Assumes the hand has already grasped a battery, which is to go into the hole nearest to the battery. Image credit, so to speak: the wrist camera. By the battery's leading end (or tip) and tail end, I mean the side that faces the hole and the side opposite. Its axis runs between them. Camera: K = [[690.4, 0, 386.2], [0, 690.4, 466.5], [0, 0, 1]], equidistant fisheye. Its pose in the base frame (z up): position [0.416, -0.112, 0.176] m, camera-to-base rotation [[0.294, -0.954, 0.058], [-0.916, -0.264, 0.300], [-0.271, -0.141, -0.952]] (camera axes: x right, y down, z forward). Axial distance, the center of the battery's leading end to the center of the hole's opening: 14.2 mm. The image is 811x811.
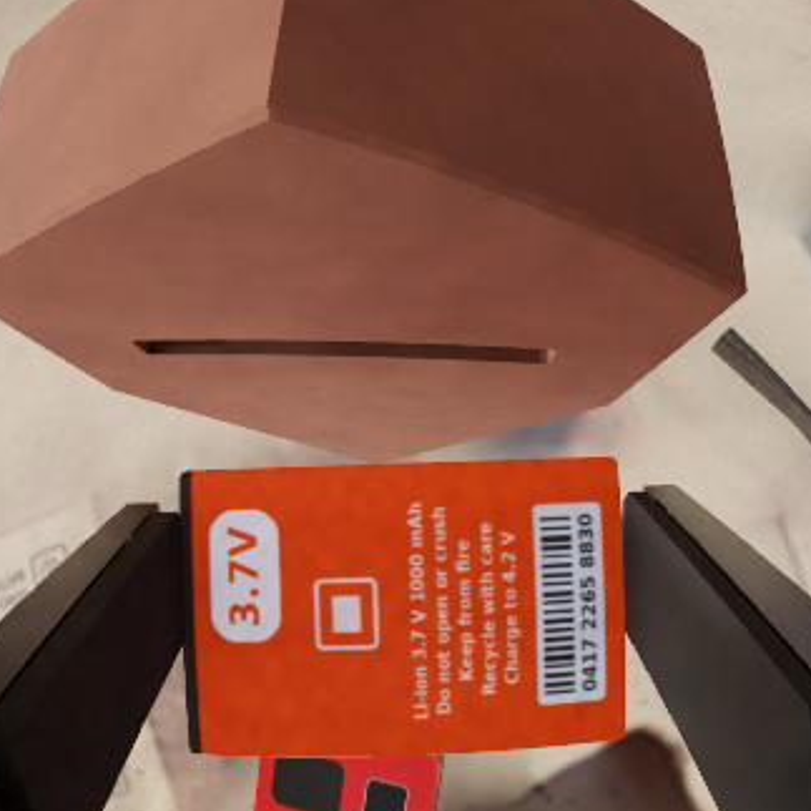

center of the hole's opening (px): (339, 348)
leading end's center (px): (398, 465)
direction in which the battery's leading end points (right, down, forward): [-0.03, -0.99, 0.12]
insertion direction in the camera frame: [0.04, -0.99, 0.14]
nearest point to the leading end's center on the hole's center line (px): (333, 463)
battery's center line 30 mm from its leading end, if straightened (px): (388, 720)
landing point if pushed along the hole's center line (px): (403, 348)
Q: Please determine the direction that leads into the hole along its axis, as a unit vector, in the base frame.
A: [0.96, 0.27, 0.00]
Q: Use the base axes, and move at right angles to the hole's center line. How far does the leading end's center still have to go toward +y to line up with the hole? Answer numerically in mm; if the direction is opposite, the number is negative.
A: 8
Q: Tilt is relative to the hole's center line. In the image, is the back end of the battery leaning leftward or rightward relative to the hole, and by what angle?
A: Rightward, 4.2°
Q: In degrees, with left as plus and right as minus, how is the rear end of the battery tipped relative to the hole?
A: -4.2°
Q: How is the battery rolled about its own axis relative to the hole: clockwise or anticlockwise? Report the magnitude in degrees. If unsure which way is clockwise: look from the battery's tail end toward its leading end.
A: clockwise, 1.0°
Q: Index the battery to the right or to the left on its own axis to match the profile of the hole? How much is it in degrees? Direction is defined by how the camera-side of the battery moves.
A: left, 1.0°
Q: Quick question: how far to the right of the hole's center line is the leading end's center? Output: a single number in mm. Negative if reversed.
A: 8
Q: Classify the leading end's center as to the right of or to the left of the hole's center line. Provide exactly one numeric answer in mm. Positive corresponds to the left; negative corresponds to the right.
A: -8
